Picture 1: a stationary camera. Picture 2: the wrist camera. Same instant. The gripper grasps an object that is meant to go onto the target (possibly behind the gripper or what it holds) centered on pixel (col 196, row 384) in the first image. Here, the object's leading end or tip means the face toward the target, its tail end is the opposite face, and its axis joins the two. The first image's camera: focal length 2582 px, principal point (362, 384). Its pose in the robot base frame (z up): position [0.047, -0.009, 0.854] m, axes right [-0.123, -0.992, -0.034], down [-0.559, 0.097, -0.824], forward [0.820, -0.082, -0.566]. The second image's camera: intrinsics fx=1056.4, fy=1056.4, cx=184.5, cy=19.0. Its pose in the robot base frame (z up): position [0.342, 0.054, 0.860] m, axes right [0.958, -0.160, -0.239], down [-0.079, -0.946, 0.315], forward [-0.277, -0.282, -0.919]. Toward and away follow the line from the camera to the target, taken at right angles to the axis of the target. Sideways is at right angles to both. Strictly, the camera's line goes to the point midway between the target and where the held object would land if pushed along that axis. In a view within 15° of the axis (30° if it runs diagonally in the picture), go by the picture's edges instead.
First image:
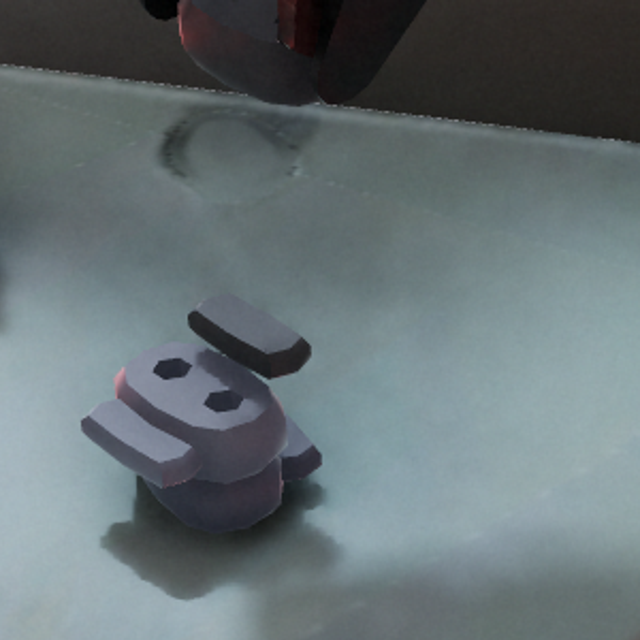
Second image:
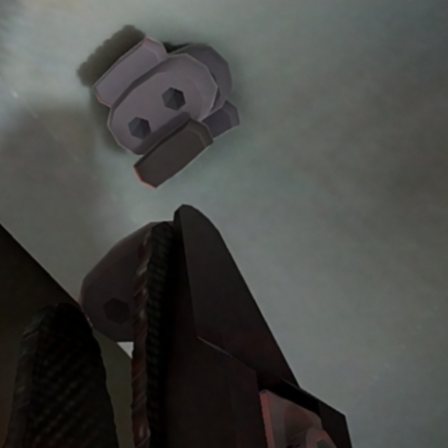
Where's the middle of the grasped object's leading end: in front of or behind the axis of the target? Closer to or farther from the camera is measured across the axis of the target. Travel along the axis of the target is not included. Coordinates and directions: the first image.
Behind

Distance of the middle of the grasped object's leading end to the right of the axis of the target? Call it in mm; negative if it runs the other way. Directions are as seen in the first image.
10

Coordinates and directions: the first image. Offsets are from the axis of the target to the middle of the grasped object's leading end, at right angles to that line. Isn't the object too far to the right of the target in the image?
Yes

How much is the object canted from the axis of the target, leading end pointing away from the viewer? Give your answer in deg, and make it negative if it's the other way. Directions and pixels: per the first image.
1

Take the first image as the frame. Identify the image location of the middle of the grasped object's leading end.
(271, 66)

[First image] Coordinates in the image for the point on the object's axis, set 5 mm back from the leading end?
(268, 24)

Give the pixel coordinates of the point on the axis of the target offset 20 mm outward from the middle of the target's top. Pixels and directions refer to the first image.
(183, 229)

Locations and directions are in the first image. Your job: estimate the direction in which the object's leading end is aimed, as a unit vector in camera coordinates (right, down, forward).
[0.03, 0.81, 0.58]

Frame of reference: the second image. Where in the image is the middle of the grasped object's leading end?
(152, 269)

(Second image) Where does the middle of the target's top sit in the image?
(156, 113)

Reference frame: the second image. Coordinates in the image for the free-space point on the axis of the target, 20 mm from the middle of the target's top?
(124, 162)

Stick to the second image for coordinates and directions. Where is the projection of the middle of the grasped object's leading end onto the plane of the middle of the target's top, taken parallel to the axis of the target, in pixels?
(204, 166)

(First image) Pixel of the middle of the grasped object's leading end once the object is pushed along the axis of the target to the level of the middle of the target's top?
(287, 340)

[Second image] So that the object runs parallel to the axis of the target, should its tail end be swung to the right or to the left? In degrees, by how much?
Right, 1°

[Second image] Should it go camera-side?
Yes.

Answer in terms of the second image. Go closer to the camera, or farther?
Closer.
